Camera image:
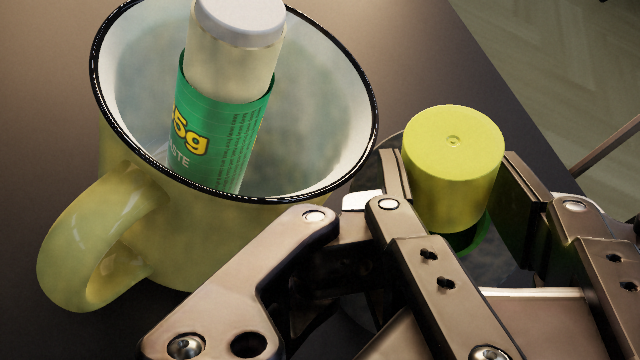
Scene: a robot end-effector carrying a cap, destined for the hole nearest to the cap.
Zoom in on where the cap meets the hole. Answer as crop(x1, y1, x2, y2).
crop(340, 130, 520, 310)
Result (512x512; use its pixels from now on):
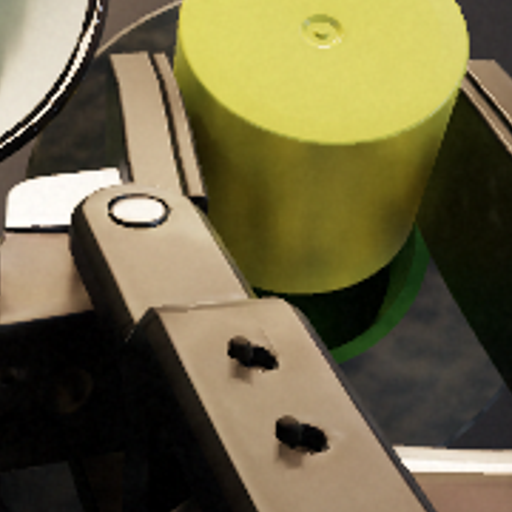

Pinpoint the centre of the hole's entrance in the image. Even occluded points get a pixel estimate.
(279, 224)

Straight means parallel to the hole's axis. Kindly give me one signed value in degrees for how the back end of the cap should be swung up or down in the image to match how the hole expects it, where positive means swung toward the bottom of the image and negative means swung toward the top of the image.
+20°

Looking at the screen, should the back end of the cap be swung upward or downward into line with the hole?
downward

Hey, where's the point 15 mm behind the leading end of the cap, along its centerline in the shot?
(304, 111)

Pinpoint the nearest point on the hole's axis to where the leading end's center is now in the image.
(289, 204)

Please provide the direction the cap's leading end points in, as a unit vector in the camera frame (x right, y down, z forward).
[0.06, 0.58, 0.81]

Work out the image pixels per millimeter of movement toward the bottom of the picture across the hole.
7.7

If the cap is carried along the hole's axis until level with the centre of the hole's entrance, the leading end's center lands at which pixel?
(278, 207)

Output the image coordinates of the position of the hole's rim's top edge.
(271, 98)

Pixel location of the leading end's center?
(287, 186)

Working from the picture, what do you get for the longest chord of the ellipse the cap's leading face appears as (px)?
257

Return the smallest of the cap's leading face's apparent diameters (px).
204

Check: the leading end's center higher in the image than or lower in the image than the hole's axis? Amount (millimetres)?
2.3 mm higher

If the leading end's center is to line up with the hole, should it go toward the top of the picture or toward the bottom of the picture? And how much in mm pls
2.3 mm down

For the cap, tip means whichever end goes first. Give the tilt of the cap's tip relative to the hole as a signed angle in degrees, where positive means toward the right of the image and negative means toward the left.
-2°

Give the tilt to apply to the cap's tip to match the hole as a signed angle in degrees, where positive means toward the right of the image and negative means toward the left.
+2°

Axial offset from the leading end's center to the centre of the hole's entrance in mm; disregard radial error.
Hard to tell when looking along the axis: probably 6 to 26 mm. A side view would settle it.

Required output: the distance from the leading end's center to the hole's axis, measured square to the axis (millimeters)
2.3
